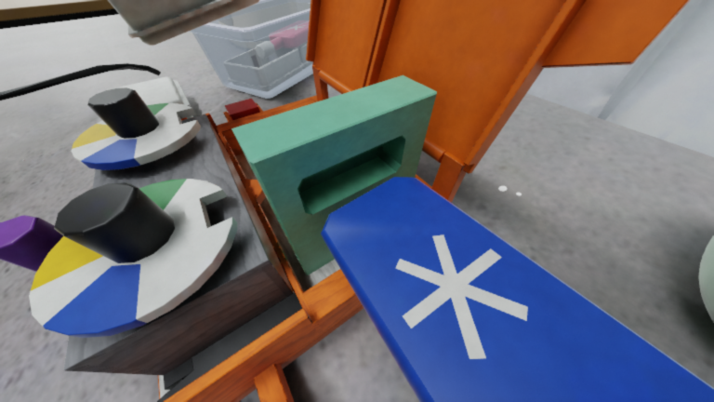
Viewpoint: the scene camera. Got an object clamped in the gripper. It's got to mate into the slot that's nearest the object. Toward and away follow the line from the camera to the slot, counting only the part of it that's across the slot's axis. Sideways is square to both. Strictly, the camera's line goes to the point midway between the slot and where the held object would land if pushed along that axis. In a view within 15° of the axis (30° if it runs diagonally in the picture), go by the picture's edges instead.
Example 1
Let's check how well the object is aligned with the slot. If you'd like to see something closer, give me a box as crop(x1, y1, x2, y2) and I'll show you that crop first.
crop(170, 32, 540, 402)
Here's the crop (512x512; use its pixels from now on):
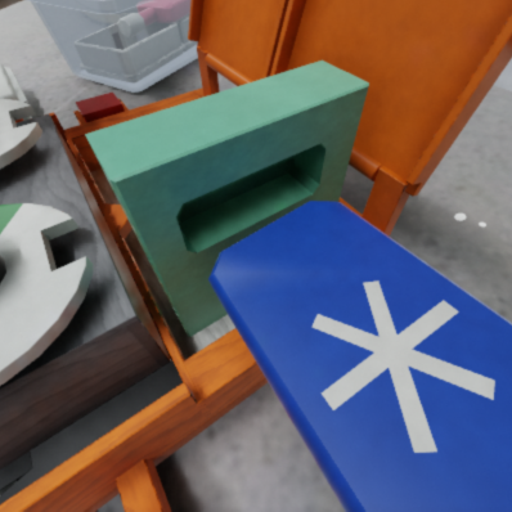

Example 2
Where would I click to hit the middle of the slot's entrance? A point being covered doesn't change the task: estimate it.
(259, 198)

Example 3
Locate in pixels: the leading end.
(268, 237)

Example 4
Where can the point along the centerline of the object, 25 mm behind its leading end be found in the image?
(328, 300)

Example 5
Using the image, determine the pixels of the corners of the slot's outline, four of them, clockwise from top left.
(173, 208), (327, 140), (318, 191), (189, 257)

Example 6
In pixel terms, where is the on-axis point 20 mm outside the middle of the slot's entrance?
(306, 246)

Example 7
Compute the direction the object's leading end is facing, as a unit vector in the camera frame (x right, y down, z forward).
[-0.50, -0.55, 0.67]

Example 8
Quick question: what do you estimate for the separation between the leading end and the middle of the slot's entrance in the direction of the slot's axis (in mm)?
7.5

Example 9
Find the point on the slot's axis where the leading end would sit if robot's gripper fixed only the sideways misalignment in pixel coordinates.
(275, 214)

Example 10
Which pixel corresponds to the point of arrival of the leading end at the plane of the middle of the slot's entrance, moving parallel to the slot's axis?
(253, 220)

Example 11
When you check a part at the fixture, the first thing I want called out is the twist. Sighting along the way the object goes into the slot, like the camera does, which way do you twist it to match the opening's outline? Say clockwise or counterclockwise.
clockwise

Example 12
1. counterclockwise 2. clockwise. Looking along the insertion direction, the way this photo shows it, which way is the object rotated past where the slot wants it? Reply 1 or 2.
1

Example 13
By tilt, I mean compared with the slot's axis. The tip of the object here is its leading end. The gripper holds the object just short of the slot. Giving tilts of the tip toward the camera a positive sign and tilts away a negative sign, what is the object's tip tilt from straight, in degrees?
-9°

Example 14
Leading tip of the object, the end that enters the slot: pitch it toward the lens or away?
Toward the lens

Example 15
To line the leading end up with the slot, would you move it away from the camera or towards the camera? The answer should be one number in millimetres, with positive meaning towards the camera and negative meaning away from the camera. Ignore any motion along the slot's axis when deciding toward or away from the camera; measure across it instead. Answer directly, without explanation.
6.1

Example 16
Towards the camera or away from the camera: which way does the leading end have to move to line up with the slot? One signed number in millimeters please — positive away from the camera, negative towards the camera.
-6.1

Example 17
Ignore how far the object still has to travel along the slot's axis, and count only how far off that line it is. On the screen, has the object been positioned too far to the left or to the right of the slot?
It has been positioned too far to the left.

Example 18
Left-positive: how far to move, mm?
-5.4 mm
